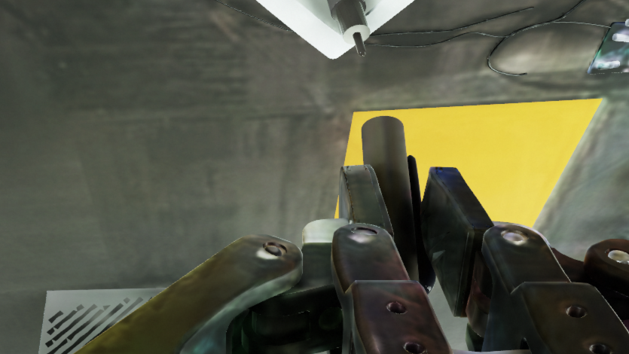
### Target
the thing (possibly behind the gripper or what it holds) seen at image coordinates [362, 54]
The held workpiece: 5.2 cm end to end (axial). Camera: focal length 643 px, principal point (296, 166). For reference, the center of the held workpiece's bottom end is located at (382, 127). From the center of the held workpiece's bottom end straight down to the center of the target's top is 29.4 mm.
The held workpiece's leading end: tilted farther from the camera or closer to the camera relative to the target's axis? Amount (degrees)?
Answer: closer, 7°

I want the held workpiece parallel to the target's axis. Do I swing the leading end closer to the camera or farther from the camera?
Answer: farther

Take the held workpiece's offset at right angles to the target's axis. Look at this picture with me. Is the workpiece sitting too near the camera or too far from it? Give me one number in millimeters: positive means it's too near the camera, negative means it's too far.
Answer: -4 mm

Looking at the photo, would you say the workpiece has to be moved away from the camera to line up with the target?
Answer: No
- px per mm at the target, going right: 3.2
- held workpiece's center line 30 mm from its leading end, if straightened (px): (408, 207)
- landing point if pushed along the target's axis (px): (361, 64)

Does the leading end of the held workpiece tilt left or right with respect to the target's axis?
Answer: right

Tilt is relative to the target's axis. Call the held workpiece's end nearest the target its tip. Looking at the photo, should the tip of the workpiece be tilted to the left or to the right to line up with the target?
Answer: To the left.

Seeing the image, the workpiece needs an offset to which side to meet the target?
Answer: The right

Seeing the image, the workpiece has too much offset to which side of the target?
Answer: The left
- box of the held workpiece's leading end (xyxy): [361, 115, 403, 139]
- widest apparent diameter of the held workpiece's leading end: 43 px
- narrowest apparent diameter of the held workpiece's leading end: 24 px
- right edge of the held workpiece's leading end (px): (403, 124)
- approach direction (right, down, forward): [-0.14, -0.74, 0.66]
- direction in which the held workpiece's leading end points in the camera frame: [0.00, -0.84, 0.54]
